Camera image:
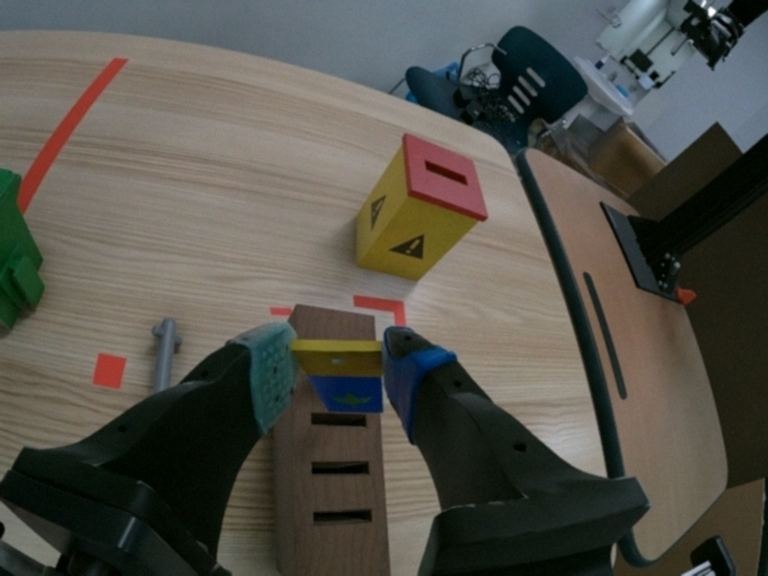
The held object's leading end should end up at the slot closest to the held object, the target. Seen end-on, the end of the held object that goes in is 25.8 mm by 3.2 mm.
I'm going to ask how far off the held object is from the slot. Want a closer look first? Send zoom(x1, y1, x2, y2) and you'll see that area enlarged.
zoom(240, 280, 520, 560)
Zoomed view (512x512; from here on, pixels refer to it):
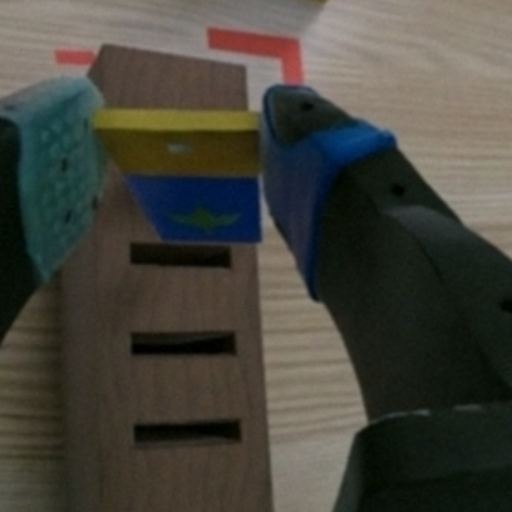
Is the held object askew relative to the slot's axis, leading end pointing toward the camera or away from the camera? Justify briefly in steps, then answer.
Leading end at (211, 236)
50 mm back along its center line: (191, 174)
If it were straight, that would be at (306, 184)
The difference has a component of 83.2 px toward the camera
At about 4.57 px/mm, that's 83.2 / 4.57 = 18.2 mm
Its rear end leans asin(18.2 / 50) = 21° that way, so its leading end points away from the camera
So: Away
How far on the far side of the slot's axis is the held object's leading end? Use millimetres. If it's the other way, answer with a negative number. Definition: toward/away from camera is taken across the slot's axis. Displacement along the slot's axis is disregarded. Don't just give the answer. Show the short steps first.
Leading end at (211, 236), slot at (180, 256)
Gap along the axis ≈ 12.9 mm
Pushed straight in, it lands at (194, 245)
Its miss has a component of 17.5 px away from the camera
Scale that way ≈ 3.41 px/mm
Offset = 17.5 / 3.41 = 5.1 mm
So: 5.1
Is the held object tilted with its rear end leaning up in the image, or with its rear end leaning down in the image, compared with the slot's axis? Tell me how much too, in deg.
Up, 14°
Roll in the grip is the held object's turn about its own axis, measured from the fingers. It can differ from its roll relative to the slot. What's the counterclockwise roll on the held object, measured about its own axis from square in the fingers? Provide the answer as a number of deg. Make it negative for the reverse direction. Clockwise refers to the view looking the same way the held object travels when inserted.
-1
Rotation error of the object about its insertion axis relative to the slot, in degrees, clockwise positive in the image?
+5
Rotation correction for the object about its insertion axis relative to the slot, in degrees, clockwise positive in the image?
-5
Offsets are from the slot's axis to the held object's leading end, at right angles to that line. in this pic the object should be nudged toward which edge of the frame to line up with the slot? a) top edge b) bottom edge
b
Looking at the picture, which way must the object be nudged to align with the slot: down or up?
Down
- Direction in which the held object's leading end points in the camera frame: [0.01, 0.53, 0.85]
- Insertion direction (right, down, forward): [-0.43, 0.47, 0.77]
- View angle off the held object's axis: 14°
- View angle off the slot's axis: 22°
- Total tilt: 26°
